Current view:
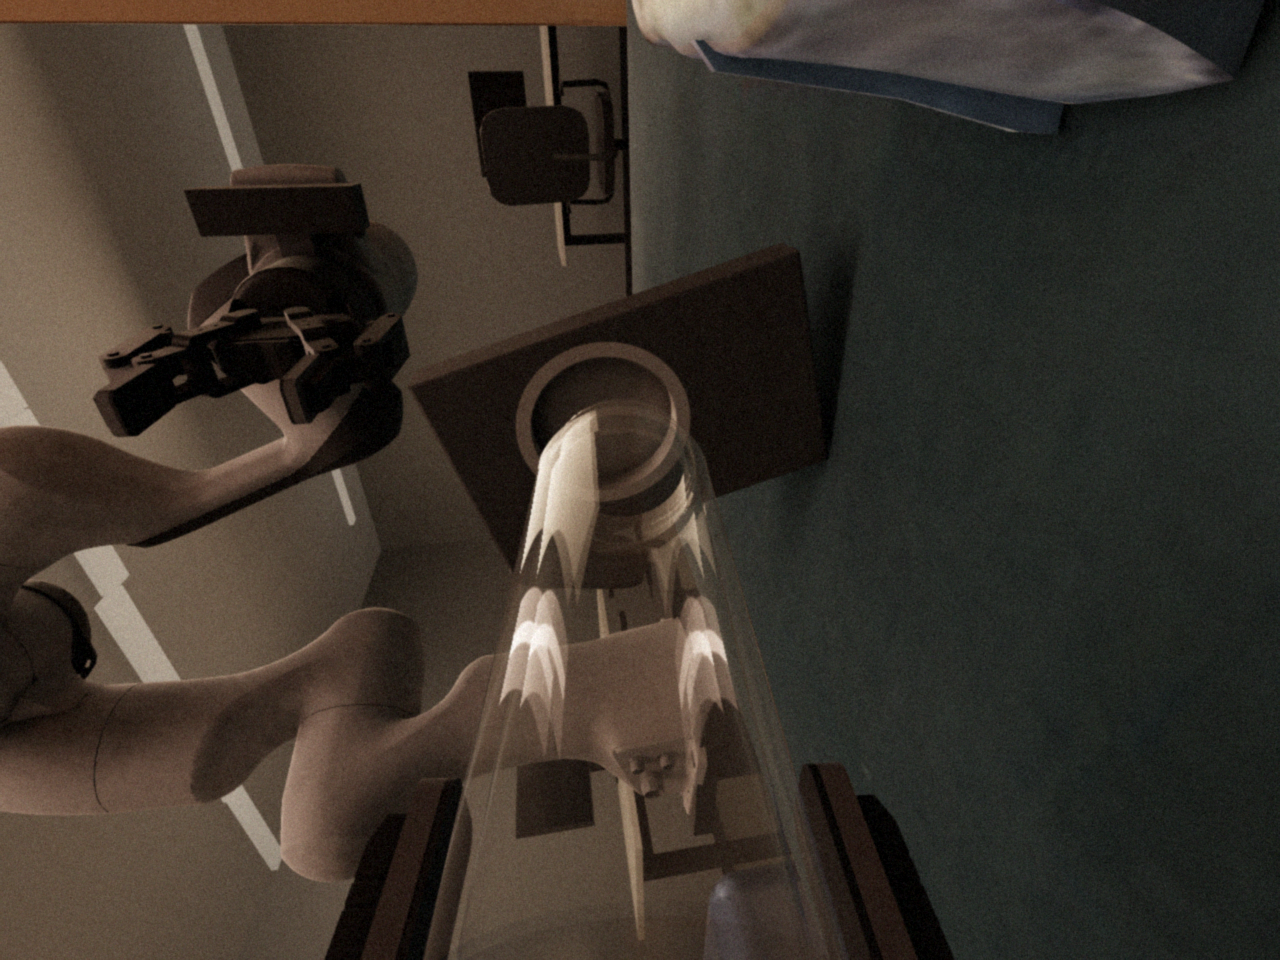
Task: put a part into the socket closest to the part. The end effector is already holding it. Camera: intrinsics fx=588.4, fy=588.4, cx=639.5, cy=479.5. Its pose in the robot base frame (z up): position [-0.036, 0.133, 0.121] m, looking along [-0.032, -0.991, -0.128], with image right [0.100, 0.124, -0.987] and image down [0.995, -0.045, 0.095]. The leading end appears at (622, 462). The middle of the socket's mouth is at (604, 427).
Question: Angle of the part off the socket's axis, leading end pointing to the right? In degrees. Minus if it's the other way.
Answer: 6
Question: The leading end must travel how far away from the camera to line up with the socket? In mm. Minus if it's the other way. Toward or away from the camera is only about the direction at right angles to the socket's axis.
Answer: -15
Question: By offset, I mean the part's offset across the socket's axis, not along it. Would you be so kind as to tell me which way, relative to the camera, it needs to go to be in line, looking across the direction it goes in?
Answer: Toward the camera
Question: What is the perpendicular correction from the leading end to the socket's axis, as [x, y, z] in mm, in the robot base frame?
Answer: [-12.1, 7.9, 6.0]
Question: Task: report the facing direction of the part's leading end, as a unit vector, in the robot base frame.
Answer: [-0.52, -0.84, -0.12]
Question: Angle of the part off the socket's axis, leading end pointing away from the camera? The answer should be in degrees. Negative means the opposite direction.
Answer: 3
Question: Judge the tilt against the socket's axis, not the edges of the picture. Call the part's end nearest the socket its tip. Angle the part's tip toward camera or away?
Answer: toward
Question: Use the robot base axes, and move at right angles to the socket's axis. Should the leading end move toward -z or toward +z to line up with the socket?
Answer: +z
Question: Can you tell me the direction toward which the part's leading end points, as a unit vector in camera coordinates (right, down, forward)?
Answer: [-0.04, -0.49, 0.87]
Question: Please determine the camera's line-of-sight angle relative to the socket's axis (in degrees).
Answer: 26
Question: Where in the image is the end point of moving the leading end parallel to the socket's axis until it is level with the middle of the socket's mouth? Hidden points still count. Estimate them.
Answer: (620, 456)
